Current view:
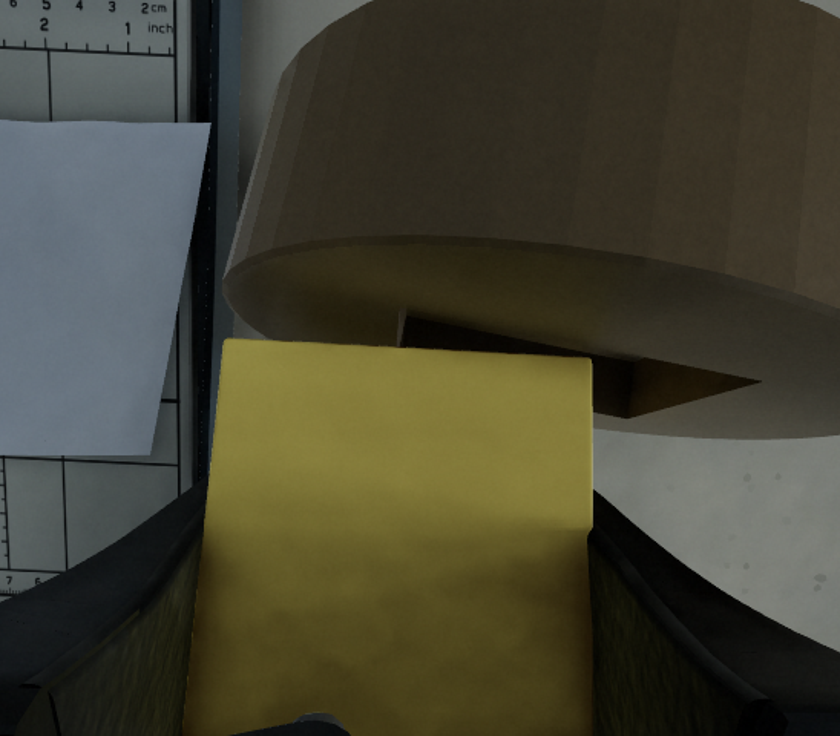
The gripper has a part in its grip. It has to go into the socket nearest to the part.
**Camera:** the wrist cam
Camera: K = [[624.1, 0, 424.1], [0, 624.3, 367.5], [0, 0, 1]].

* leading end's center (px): (405, 375)
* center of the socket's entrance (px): (539, 375)
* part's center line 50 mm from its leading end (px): (393, 628)
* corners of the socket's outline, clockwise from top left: (399, 306), (764, 381), (626, 419), (394, 372)
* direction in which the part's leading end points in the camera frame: [0.04, -0.98, 0.18]
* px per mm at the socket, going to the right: 4.8
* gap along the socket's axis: 5 mm
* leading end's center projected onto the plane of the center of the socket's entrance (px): (410, 350)

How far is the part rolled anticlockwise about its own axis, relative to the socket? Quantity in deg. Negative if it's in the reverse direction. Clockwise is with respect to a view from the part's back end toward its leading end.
0

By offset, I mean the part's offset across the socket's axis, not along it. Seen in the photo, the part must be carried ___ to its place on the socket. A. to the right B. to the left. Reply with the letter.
A

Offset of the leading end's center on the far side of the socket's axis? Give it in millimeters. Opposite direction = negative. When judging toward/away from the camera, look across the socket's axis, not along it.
-2

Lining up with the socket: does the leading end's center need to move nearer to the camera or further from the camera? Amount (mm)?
further, 2 mm

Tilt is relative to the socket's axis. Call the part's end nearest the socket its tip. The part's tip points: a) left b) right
a

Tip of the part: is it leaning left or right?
Left.

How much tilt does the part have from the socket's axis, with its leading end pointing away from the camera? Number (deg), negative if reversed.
-1

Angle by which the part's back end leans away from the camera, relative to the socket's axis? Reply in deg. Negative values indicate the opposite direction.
1

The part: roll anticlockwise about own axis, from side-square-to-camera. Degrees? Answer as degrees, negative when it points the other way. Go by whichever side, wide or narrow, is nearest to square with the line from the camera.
-1
